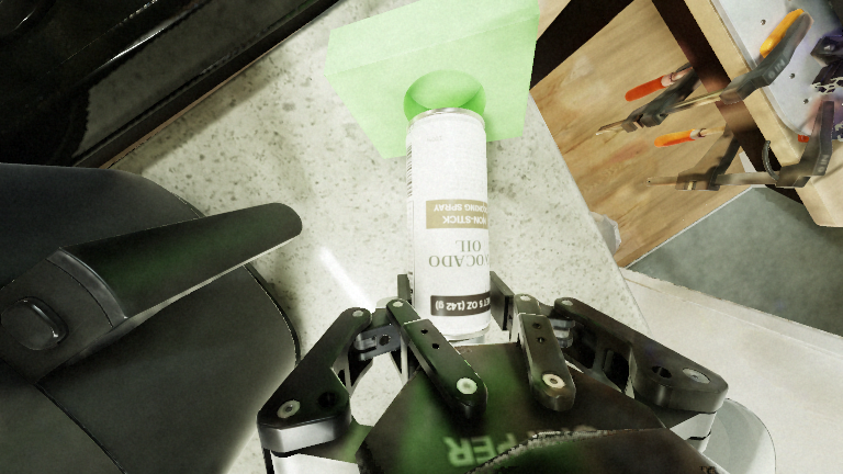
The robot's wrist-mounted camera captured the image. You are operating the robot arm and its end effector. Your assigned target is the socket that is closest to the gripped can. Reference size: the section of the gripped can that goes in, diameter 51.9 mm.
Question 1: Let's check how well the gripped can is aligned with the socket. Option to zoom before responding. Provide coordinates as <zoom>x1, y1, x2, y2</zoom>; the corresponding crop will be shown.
<zoom>250, 0, 660, 410</zoom>
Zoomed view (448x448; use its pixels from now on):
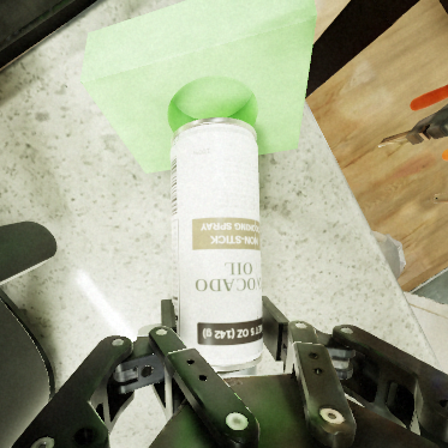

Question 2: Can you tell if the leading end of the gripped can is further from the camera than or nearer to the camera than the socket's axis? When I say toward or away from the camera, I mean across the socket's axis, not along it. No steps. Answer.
Further

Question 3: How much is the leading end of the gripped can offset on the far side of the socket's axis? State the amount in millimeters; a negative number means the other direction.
6.3

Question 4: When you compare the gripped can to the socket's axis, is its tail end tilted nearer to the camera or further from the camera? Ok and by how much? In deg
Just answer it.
Further, 15 degrees

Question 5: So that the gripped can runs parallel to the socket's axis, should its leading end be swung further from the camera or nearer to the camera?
Further

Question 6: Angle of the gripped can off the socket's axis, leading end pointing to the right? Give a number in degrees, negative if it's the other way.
0
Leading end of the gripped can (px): (213, 140)
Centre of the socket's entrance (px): (212, 117)
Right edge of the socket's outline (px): (257, 114)
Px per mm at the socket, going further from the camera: 1.3
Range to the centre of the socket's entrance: 18.5 cm
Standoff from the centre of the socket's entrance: 11.1 mm
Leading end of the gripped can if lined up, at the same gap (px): (212, 132)
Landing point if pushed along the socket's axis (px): (212, 125)
